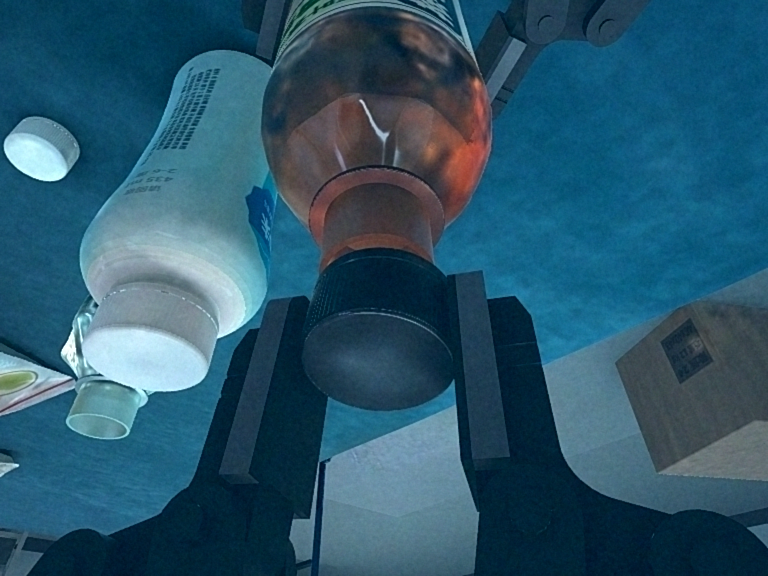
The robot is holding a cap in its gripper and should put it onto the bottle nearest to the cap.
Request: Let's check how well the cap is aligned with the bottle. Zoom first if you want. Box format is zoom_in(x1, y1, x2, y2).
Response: zoom_in(270, 200, 520, 450)
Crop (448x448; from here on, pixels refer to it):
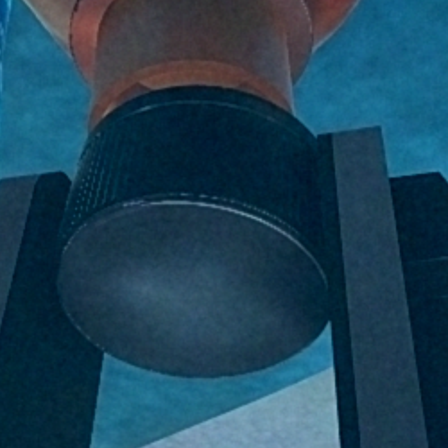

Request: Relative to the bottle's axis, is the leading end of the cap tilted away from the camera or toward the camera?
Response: away

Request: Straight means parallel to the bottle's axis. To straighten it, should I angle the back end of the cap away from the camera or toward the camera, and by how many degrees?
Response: Away from the camera, 7 degrees

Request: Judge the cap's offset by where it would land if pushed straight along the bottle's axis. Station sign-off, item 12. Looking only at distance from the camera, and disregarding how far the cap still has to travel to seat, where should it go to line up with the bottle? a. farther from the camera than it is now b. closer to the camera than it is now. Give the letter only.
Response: b
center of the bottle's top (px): (192,137)
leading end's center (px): (204,186)
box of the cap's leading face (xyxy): [78, 84, 331, 270]
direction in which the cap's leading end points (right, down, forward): [0.07, -0.66, 0.75]
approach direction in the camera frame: [-0.01, -0.75, 0.66]
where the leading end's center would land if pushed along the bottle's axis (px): (203,149)
